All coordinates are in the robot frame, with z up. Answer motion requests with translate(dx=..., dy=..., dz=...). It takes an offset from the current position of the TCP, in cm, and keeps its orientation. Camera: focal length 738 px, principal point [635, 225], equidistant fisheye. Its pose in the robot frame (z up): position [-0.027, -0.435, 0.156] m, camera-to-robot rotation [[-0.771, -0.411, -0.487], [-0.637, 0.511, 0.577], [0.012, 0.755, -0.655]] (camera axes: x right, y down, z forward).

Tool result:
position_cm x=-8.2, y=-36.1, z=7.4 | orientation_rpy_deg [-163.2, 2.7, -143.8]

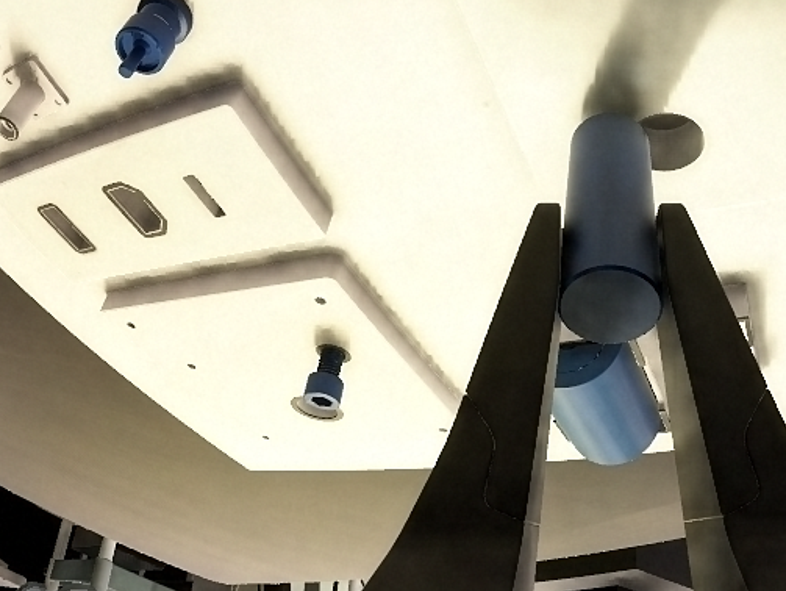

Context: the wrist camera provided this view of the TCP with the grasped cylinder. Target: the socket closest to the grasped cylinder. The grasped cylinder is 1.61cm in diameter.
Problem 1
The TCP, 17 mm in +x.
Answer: translate(dx=1.7, dy=0.0, dz=0.0)

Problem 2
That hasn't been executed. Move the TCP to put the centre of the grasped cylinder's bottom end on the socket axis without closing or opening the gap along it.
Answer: translate(dx=-1.2, dy=-0.4, dz=0.0)
